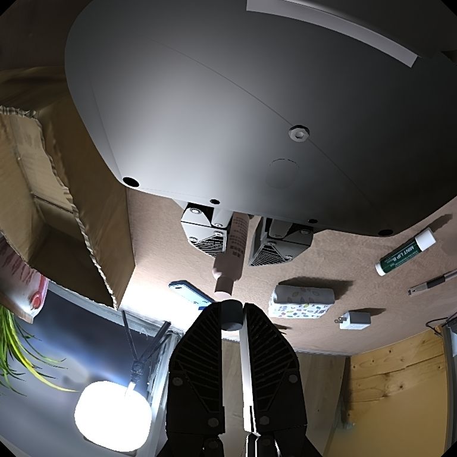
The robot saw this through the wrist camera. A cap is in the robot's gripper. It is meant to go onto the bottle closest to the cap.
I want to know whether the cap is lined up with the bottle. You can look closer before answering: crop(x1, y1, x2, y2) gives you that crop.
crop(180, 260, 280, 360)
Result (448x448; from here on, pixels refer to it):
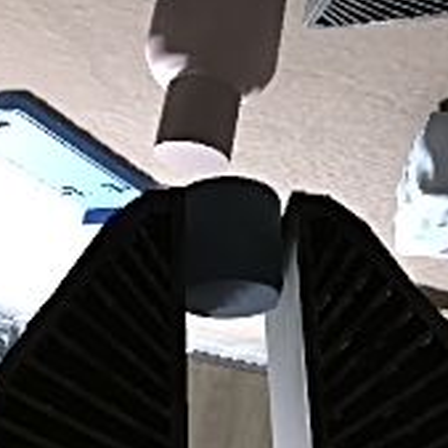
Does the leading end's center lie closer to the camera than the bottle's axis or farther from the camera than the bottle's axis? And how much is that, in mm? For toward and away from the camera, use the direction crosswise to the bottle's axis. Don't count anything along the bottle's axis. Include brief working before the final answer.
Leading end at (225, 201), bottle at (191, 158)
Gap along the axis ≈ 8.1 mm
Pushed straight on, it lands at (234, 148)
Its miss has a component of 17.4 px closer to the camera
Scale that way ≈ 2.78 px/mm
Offset = 17.4 / 2.78 = 6.3 mm
So: Closer, 6.3 mm
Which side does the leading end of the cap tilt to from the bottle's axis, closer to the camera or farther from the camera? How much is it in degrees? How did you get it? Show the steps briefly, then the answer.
Leading end at (225, 201)
10 mm back along its center line: (228, 266)
If it were straight, that would be at (213, 269)
The difference has a component of 3.4 px closer to the camera
At about 2.2 px/mm, that's 3.4 / 2.2 = 1.5 mm
Its tail end leans asin(1.5 / 10) = 9° that way, so its leading end points farther from the camera
So: Farther, 9 degrees
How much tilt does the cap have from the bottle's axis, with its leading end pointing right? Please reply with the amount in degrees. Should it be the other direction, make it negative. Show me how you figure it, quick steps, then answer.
Leading end at (225, 201)
10 mm back along its center line: (228, 266)
If it were straight, that would be at (213, 269)
The difference has a component of 13.1 px right
At about 7.59 px/mm, that's 13.1 / 7.59 = 1.7 mm
Its tail end leans asin(1.7 / 10) = 10° that way, so its leading end points left
So: -10
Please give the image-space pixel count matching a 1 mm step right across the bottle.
6.8
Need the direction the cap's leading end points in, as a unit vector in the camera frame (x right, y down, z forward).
[-0.03, -0.65, 0.76]
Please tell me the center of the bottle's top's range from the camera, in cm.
14.3 cm
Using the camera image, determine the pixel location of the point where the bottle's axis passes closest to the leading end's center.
(181, 209)
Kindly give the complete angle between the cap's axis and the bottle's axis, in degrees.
13 degrees
